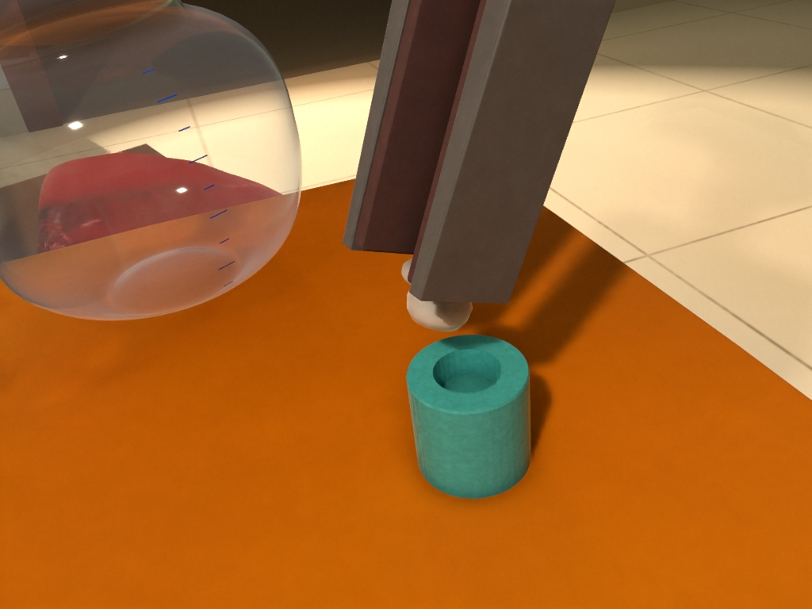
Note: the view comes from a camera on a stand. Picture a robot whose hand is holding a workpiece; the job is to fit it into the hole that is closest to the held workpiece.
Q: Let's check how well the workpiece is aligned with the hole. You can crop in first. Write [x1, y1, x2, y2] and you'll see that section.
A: [350, 230, 570, 450]
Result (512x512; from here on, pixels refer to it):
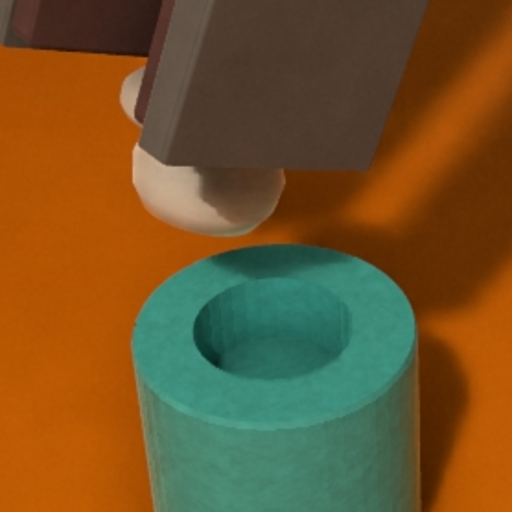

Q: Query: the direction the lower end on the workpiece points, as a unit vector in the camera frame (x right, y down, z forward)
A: [-0.19, 0.91, 0.36]

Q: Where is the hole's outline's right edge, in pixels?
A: (353, 319)

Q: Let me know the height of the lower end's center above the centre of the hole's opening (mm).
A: 11 mm

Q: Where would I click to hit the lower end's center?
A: (198, 210)

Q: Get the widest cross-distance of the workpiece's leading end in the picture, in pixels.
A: 139 px

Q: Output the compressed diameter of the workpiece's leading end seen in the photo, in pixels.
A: 52 px

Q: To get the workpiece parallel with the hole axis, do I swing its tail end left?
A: yes

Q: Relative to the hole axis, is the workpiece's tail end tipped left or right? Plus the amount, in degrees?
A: right, 17°

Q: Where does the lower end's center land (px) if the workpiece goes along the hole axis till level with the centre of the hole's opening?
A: (209, 308)

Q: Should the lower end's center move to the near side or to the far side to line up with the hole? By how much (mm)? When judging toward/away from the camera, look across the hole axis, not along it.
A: near side, 3 mm

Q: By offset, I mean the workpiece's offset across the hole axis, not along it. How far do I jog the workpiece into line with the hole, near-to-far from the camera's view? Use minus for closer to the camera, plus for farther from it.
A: -3 mm

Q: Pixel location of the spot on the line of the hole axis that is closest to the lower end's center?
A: (264, 228)

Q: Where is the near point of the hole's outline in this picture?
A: (278, 379)

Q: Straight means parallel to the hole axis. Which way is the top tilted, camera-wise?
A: Away from the camera.

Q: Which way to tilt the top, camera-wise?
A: Toward the camera.

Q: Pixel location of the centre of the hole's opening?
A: (272, 326)
